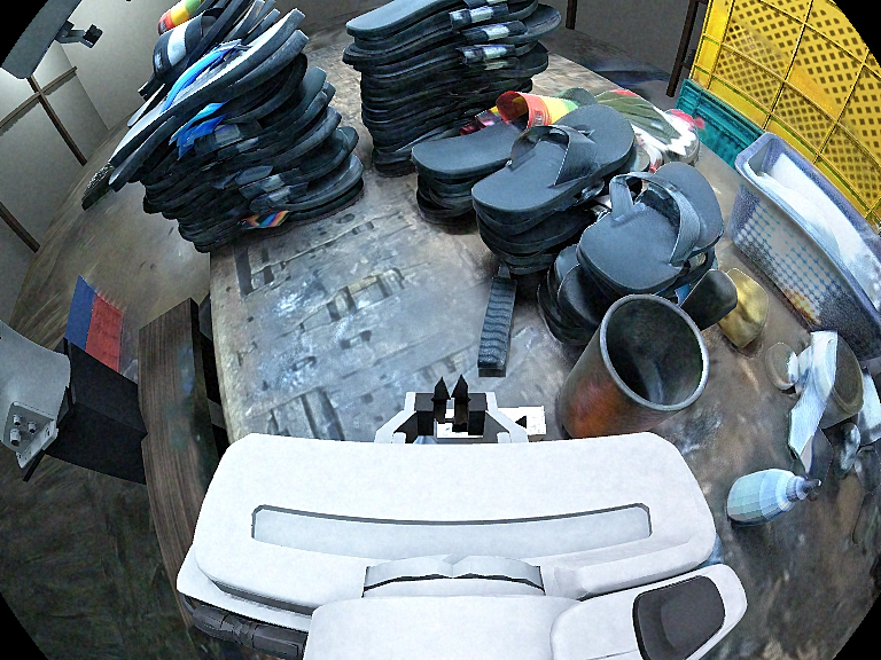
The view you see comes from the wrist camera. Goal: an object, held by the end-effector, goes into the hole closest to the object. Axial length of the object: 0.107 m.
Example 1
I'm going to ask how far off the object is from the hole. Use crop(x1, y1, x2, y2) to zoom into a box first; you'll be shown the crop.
crop(370, 330, 500, 460)
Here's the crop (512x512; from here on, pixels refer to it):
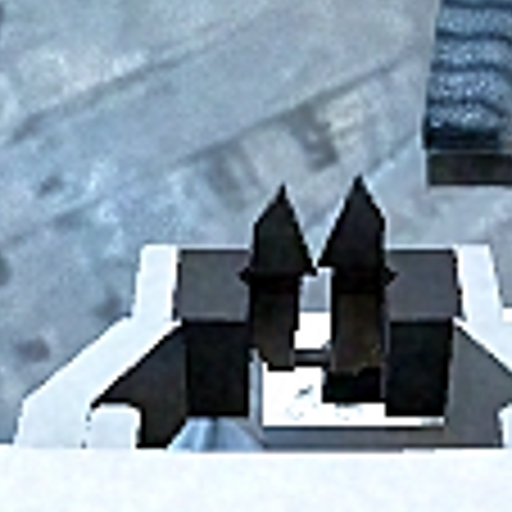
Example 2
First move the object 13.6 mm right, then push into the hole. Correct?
No. Swing the object's upper end 3 deg left and 3 deg up in the image, pivoting on its leading end. Then make that move, and push it straight in.
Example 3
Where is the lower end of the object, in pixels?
(312, 362)
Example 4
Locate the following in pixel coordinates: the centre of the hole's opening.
(387, 371)
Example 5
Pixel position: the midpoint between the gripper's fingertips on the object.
(316, 279)
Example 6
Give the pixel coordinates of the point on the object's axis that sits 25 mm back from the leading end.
(313, 334)
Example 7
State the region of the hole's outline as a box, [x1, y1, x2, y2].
[326, 338, 448, 404]
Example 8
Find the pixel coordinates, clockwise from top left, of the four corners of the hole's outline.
(326, 341), (446, 338), (448, 401), (326, 404)
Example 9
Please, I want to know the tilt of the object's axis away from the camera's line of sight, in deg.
11
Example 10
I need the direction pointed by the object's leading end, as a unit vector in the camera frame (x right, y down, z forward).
[0.02, 0.43, 0.90]
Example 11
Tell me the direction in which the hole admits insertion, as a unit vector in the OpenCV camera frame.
[0.07, 0.48, 0.87]
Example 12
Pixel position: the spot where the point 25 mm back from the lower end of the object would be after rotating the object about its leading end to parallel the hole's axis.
(305, 325)
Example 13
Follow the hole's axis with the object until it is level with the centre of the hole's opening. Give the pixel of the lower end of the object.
(314, 371)
